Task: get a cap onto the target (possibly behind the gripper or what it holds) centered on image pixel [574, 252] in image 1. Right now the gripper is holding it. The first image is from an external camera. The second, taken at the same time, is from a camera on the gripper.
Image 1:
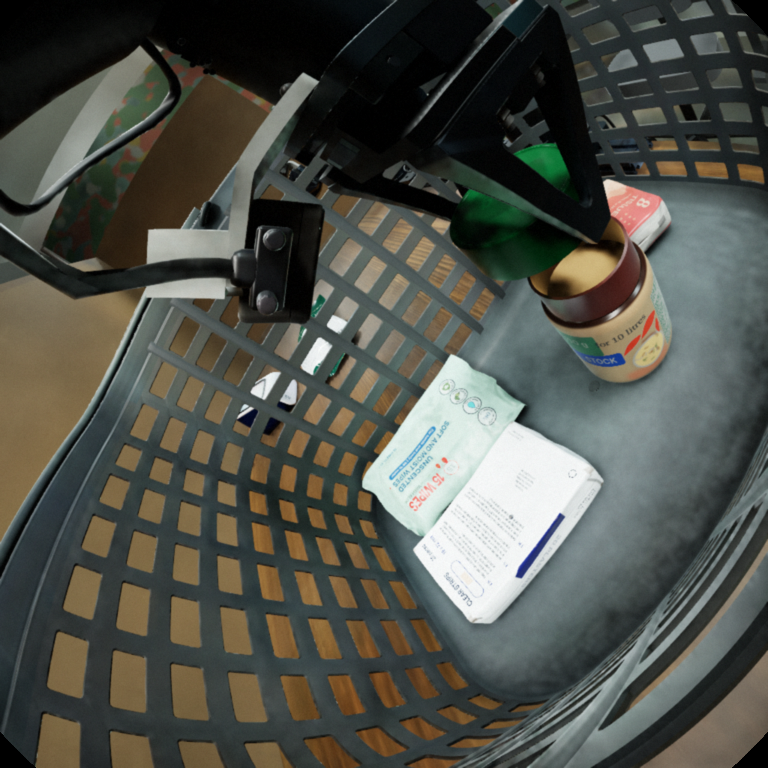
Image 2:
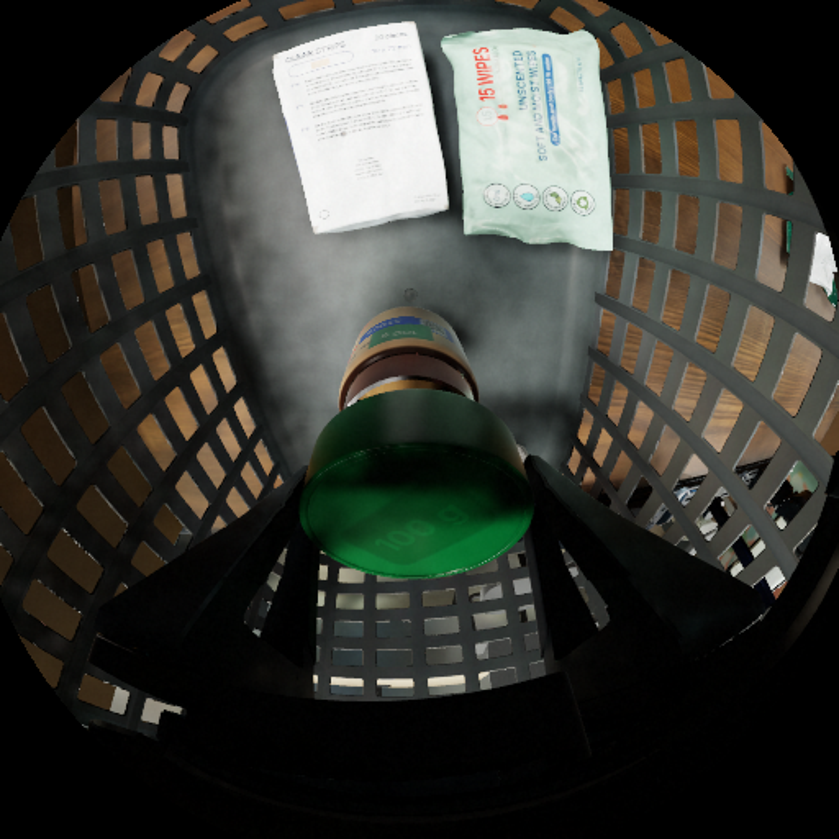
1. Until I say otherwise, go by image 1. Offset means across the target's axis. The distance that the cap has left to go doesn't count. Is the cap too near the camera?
Yes
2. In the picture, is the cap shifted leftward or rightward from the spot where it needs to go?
It's shifted leftward.
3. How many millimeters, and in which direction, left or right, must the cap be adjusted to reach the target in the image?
7.9 mm, right
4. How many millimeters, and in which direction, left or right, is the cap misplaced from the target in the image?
7.9 mm, left
